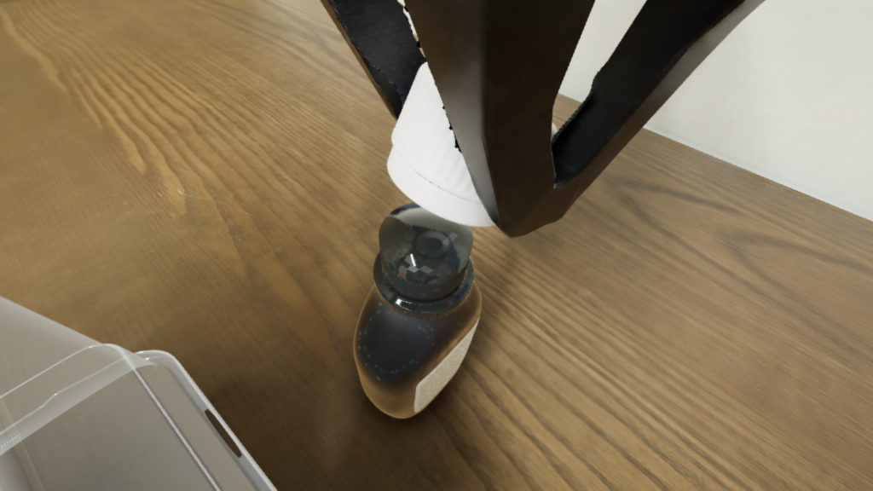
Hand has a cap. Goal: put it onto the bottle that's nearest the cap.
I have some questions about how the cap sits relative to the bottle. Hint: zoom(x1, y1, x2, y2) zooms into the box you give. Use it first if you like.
zoom(320, 100, 530, 310)
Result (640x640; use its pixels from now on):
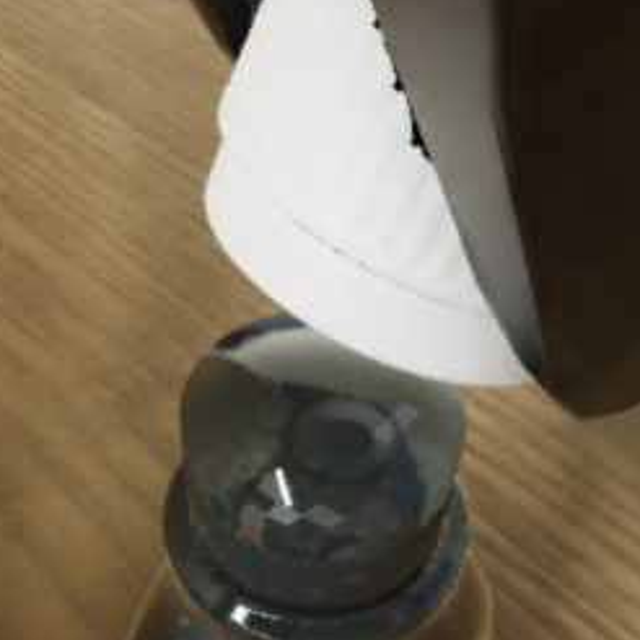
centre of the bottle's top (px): [324, 409]
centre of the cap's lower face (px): [389, 263]
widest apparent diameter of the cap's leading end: 391 px
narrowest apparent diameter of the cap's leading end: 169 px
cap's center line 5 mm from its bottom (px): [418, 206]
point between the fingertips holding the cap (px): [460, 216]
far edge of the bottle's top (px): [336, 309]
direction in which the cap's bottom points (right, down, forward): [-0.39, 0.73, 0.57]
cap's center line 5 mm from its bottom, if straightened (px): [396, 209]
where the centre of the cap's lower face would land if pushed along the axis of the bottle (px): [374, 389]
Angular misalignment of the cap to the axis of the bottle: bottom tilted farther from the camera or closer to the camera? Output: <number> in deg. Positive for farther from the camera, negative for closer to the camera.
-14
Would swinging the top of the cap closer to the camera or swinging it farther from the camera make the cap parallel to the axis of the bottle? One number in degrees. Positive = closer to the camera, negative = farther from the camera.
14
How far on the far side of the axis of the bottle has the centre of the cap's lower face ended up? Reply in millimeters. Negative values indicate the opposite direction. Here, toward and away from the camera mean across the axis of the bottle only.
2.9
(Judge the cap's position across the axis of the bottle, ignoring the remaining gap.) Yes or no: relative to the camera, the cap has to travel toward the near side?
Yes
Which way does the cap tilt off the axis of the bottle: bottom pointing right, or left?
left
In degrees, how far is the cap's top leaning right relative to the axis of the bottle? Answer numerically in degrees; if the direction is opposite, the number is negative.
18
